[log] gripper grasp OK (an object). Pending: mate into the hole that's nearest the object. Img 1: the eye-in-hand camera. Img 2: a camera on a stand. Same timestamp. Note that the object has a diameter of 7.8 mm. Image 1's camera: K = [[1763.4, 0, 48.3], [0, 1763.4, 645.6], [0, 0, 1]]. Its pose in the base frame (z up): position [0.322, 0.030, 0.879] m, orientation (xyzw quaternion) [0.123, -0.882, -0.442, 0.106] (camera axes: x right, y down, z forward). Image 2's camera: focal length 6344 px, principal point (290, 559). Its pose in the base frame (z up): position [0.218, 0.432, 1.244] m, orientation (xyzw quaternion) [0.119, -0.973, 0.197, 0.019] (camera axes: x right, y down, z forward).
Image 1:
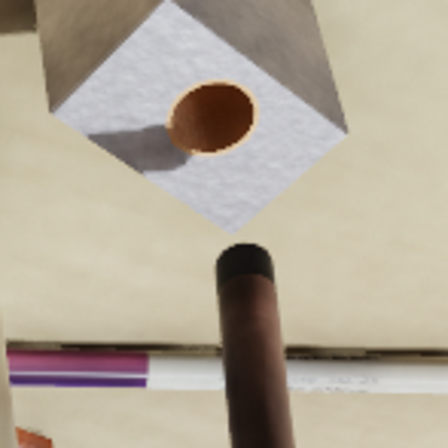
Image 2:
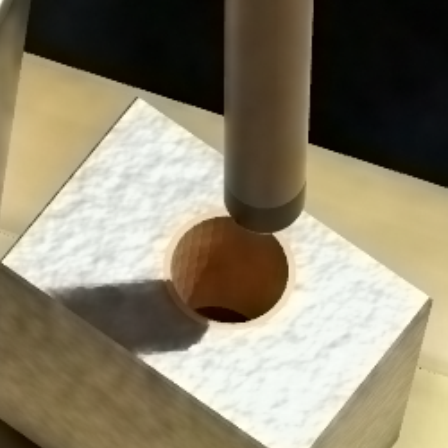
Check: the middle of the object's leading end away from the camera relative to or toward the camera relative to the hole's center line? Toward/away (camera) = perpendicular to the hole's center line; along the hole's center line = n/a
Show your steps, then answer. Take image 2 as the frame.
Image 2: leading end at (264, 200), hole at (229, 269)
Image 1: leading end at (243, 260), hole at (212, 118)
Let g be the gap along the axis, d the offset away from image 2's camera, and s the offset to the right in image 2
s ≈ 2.1 mm
In image 2 it looks 7.0 mm out along the axis: 0.43 g + 0.9 d = 7.0
In image 1 it looks 18.8 mm out along the axis: 0.62 g - 0.69 d + 0.37 s = 18.8
Solving: g = 24.6 mm, d = -4.0 mm
Final answer: Toward

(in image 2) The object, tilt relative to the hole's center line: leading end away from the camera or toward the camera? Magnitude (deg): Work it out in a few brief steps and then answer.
If it were straight, the object would be seen about 26° from end-on
It's seen about 25° from end-on
Its tail end leans 26 - 25 = 1° toward the camera, so its leading end points away from the camera
Final answer: 1° away

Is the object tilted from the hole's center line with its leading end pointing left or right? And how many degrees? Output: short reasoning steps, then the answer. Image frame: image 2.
Leading end at (264, 200)
30 mm back along its center line: (267, 62)
If it were straight, that would be at (291, 58)
The difference has a component of 22.3 px left
At about 11.05 px/mm, that's 22.3 / 11.05 = 2.0 mm
Its tail end leans asin(2.0 / 30) = 4° that way, so its leading end points right
Final answer: 4° right

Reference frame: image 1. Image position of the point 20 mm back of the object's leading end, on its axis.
(254, 369)

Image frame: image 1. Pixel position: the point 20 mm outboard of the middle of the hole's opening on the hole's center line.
(232, 213)

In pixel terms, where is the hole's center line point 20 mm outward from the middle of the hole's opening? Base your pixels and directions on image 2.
(245, 181)

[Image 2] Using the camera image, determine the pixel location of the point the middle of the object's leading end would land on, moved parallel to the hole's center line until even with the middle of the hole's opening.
(244, 308)

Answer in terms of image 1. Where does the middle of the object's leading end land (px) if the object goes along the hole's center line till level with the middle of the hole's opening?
(218, 143)
